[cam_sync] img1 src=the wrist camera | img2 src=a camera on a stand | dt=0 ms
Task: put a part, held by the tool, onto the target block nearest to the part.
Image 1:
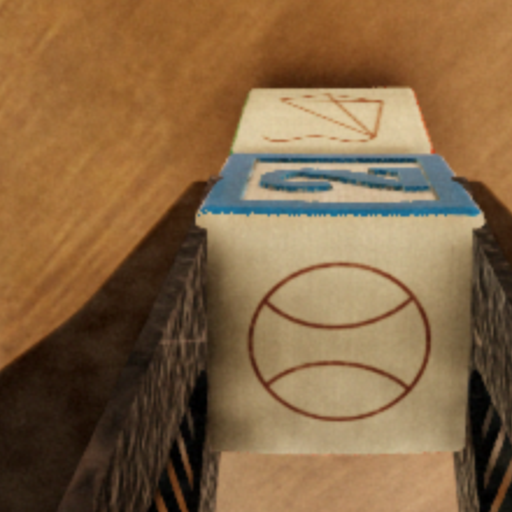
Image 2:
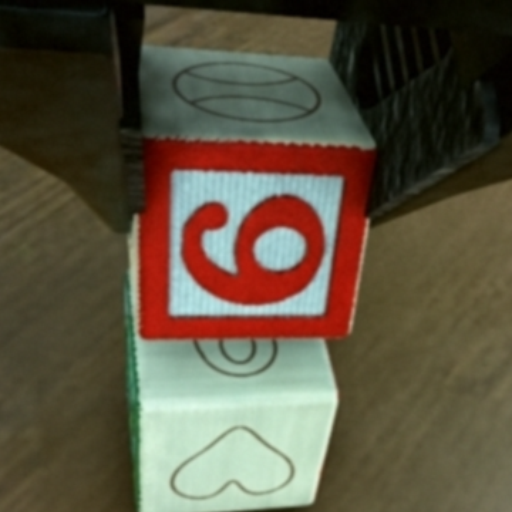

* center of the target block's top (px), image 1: [332, 240]
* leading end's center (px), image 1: [334, 254]
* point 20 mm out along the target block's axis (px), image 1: [333, 313]
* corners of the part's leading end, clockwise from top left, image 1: [227, 150], [444, 151], [436, 347], [230, 346]
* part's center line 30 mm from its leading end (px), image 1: [339, 344]
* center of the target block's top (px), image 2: [230, 327]
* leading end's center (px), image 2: [234, 285]
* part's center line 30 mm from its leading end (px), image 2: [247, 92]
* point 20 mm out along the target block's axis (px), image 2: [239, 227]
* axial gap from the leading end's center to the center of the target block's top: 7.4 mm
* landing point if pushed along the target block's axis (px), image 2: [230, 319]
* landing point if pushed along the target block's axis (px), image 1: [334, 230]
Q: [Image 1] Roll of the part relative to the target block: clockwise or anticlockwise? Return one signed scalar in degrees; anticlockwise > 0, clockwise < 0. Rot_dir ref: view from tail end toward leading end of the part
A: -1
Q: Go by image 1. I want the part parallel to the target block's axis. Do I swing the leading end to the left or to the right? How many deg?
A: right, 1 degree
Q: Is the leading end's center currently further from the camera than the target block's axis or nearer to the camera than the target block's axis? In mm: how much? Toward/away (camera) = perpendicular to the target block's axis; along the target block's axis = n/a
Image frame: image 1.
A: nearer, 1.7 mm
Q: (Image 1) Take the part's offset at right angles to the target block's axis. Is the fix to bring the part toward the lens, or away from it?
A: Away from the lens, 1.7 mm.
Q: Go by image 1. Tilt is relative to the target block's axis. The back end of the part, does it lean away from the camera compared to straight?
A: No
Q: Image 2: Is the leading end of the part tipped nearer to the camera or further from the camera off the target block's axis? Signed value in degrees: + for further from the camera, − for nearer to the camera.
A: -10
